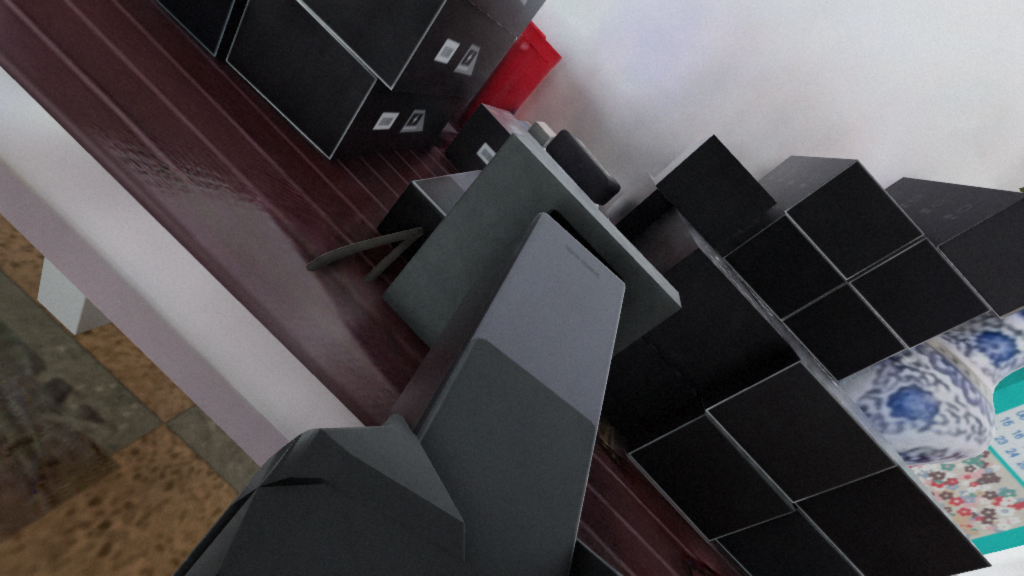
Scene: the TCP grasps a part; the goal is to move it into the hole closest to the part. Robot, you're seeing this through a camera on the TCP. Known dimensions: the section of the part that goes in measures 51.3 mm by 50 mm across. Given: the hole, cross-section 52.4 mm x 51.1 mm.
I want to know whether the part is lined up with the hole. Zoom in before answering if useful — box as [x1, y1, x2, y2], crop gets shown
[330, 26, 880, 576]
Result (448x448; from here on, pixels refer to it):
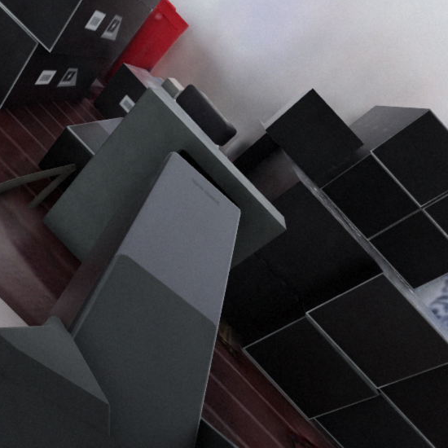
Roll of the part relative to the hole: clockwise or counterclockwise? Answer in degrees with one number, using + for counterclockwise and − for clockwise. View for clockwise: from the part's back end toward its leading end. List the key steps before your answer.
Across its leading end, its midline runs from [147, 174] to [210, 228]
Matched to the hole, that would run from [147, 175] to [211, 228]
So it's rolled about 1° clockwise
Answer: -1
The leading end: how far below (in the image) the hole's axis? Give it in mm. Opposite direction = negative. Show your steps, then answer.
Leading end at [180, 202], hole at [182, 205]
Gap along the axis ≈ 14.8 mm
Pushed straight in, it lands at [185, 196]
Its miss has a component of 9.4 px up in the image
Scale that way ≈ 1.52 px/mm
Offset = 9.4 / 1.52 = 6.2 mm
Answer: -6.2
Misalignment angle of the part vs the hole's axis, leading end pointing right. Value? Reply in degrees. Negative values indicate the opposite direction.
2
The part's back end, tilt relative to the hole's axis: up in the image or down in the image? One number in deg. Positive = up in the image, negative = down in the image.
-21
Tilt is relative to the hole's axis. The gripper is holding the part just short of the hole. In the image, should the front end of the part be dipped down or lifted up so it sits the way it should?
down
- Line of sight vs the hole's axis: 21°
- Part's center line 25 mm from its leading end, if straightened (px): [169, 216]
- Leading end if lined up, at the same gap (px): [176, 212]
